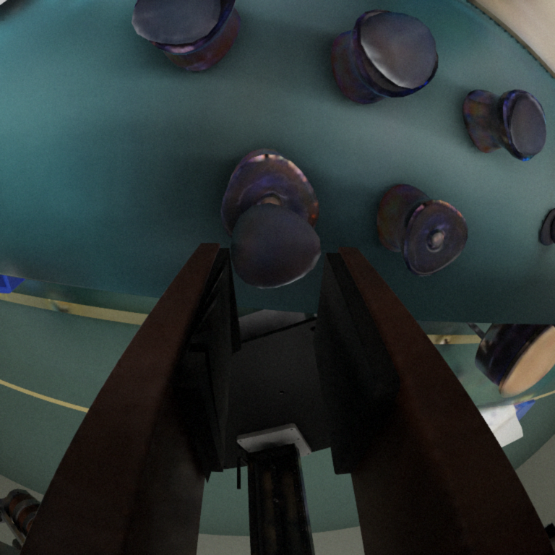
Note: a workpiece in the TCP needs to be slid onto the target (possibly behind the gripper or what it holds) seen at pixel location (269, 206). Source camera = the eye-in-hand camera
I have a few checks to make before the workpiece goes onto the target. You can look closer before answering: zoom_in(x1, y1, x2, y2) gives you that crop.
zoom_in(80, 80, 370, 370)
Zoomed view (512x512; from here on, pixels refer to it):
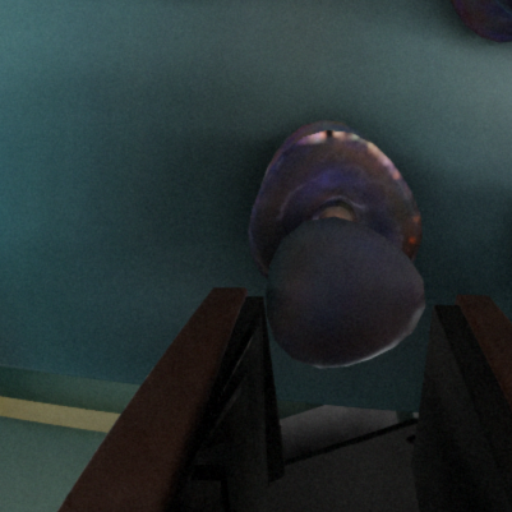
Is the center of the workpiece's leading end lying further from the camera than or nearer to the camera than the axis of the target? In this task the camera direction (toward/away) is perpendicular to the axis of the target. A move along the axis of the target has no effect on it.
Further
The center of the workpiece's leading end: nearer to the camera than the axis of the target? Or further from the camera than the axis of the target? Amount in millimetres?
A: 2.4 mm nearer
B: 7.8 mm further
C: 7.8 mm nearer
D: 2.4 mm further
B
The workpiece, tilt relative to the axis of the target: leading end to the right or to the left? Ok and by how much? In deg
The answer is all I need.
2.7° right
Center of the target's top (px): (334,223)
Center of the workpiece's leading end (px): (341,295)
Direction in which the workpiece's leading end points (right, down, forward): [-0.03, -0.46, 0.89]
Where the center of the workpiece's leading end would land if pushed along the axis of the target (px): (338,279)
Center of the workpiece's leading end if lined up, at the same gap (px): (337,235)
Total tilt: 3.2°
